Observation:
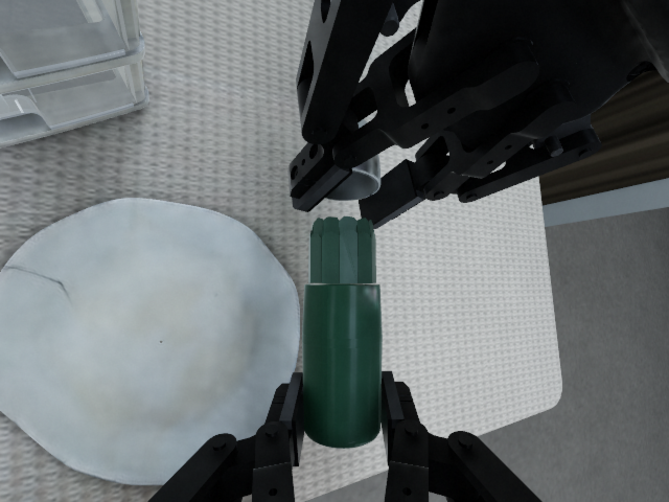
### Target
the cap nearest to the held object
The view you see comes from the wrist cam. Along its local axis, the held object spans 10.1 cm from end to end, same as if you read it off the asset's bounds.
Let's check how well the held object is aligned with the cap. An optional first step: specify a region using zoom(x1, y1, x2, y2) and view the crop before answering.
zoom(130, 70, 520, 460)
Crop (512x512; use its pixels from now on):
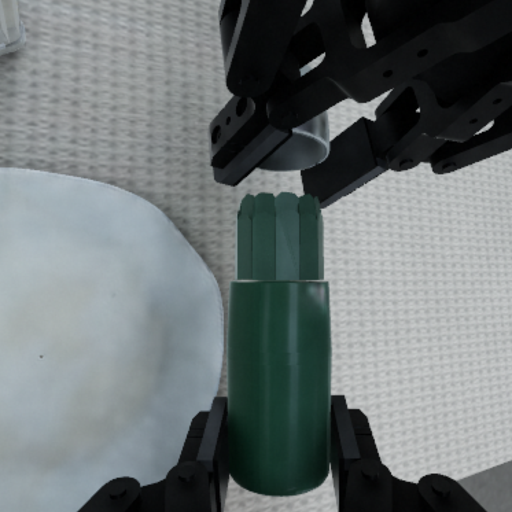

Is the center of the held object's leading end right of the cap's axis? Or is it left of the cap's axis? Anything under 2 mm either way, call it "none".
none

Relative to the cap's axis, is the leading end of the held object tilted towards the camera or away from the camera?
Towards

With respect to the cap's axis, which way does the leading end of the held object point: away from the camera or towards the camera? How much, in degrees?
10° towards

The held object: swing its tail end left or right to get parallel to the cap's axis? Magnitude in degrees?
1° left

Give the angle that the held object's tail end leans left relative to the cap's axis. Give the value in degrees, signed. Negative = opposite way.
-1

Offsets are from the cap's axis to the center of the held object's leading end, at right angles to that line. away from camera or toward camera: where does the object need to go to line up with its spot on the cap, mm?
away from camera, 2 mm
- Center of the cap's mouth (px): (280, 153)
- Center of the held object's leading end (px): (279, 198)
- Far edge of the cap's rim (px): (280, 170)
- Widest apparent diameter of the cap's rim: 88 px
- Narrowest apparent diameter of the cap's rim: 38 px
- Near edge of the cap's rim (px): (280, 132)
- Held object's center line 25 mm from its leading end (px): (279, 264)
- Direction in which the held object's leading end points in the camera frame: [0.00, -1.00, 0.08]

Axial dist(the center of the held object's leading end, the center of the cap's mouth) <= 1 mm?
No
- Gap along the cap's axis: 19 mm
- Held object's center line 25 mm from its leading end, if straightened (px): (278, 262)
